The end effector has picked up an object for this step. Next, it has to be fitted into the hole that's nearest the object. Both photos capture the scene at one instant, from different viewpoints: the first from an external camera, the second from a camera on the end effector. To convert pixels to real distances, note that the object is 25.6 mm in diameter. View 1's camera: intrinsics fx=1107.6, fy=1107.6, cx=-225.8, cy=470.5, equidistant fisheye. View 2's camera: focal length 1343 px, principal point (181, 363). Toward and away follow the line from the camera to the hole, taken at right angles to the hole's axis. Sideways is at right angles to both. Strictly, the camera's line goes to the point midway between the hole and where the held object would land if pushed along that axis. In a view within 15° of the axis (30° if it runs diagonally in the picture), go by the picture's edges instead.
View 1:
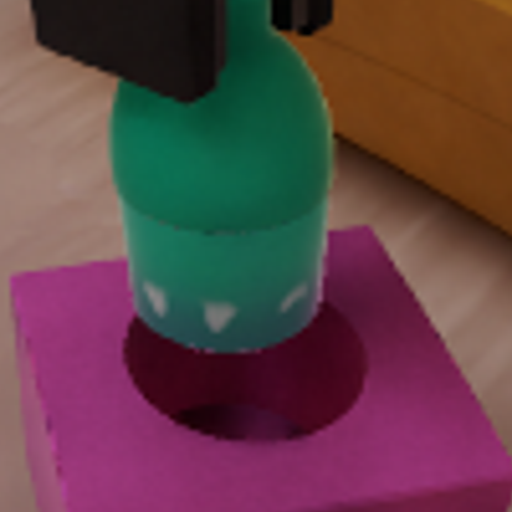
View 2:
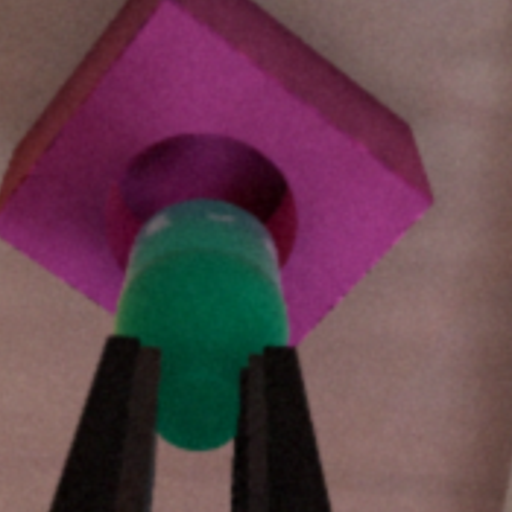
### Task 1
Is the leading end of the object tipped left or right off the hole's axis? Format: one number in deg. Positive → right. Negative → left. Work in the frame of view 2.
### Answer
0
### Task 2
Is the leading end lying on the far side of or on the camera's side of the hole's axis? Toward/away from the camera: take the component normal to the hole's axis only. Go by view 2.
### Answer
Far side
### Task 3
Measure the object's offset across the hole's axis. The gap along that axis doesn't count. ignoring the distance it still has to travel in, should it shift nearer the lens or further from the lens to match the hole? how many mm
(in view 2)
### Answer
nearer the lens, 3 mm
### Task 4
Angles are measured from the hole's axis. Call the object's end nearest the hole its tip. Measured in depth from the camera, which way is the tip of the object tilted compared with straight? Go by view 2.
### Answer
Toward the camera
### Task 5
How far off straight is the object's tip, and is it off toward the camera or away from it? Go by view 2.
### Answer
4°, toward the camera
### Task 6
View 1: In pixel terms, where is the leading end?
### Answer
(226, 295)
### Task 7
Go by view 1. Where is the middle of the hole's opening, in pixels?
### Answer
(246, 351)
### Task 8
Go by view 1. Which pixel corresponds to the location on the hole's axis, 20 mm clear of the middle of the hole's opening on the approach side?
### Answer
(256, 221)
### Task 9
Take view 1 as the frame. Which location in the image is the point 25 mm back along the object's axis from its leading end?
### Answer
(219, 111)
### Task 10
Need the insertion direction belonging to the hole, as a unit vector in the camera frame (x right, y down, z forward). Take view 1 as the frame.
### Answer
[0.22, 0.67, 0.71]
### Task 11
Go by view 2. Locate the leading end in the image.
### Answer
(203, 262)
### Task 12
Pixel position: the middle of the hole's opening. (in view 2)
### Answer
(200, 224)
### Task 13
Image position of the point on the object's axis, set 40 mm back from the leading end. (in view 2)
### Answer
(197, 411)
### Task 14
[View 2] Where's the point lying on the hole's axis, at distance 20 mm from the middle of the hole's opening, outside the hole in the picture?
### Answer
(198, 278)
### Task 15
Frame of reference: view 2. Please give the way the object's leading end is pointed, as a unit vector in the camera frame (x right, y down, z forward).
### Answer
[0.04, -0.57, 0.82]
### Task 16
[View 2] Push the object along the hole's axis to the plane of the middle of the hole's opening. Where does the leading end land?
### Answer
(204, 241)
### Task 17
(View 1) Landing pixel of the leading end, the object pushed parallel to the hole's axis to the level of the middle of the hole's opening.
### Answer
(223, 343)
